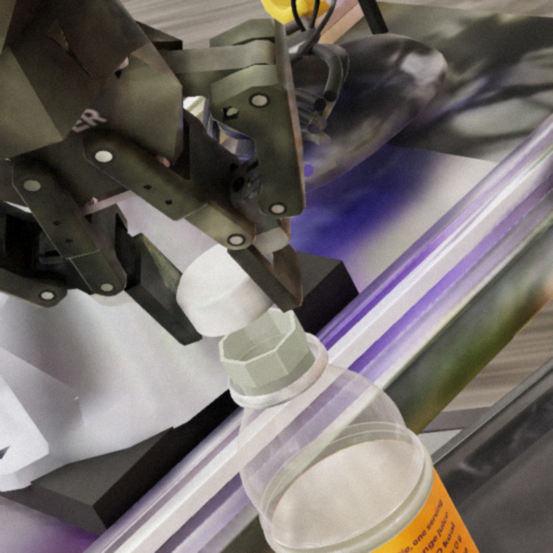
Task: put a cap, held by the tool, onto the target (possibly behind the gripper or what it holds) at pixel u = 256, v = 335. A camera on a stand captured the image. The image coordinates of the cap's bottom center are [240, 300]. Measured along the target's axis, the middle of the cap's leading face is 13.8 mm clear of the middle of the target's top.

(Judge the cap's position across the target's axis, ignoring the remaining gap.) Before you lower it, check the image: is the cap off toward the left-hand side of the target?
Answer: No

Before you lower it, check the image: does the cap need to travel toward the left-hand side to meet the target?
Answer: Yes
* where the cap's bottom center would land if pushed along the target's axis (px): [258, 332]

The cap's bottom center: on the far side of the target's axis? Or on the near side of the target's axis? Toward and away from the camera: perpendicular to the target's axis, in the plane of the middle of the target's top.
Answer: far side
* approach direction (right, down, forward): [0.41, 0.77, 0.49]

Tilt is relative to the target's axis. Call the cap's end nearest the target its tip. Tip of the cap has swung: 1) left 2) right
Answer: 2
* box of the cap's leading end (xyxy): [195, 264, 286, 337]
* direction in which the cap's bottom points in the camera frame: [0.49, 0.74, 0.46]

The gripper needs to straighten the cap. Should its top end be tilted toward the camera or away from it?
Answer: toward

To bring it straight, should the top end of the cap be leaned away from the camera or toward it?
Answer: Lean it 2 degrees toward the camera.
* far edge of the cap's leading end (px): [228, 279]
